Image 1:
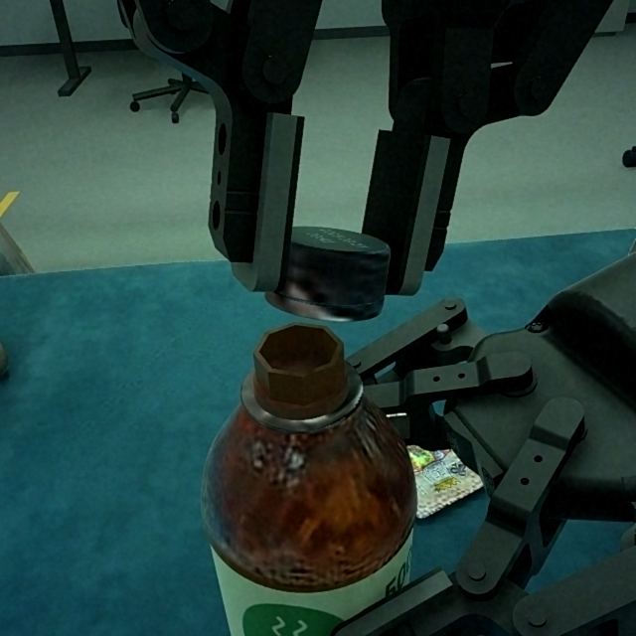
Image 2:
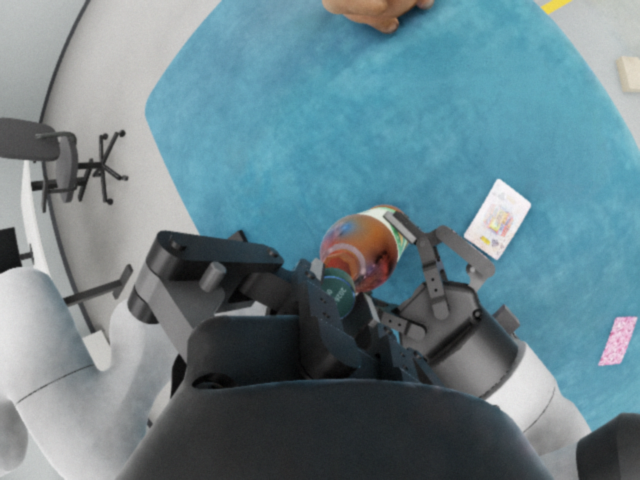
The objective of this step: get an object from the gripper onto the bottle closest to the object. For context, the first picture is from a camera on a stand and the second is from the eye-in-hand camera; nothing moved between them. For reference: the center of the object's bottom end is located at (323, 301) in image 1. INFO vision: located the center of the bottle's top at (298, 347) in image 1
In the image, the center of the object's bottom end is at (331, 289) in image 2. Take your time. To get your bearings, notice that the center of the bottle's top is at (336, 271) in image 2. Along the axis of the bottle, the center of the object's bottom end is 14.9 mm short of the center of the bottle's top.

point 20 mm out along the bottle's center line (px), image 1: (294, 280)
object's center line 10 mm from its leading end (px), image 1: (328, 261)
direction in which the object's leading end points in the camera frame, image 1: [-0.12, 0.94, 0.32]
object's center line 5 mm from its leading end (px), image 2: (331, 292)
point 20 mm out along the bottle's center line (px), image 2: (325, 281)
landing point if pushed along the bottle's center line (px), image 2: (339, 282)
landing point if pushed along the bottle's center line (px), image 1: (325, 350)

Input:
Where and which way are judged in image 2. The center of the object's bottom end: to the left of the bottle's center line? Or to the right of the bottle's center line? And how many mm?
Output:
right, 2.1 mm

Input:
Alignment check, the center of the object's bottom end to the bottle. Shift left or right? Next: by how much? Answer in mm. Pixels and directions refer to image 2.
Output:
left, 2.1 mm

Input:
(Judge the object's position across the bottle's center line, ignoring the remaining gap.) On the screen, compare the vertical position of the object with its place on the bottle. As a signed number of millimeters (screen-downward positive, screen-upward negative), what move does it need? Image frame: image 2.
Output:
-6.7 mm

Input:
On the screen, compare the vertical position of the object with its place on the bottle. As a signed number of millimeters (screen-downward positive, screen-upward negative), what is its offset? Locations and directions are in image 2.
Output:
+6.7 mm

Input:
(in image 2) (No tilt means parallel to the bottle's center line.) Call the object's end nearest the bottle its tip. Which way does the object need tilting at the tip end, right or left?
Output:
Right

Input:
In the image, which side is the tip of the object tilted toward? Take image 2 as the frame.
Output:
Left
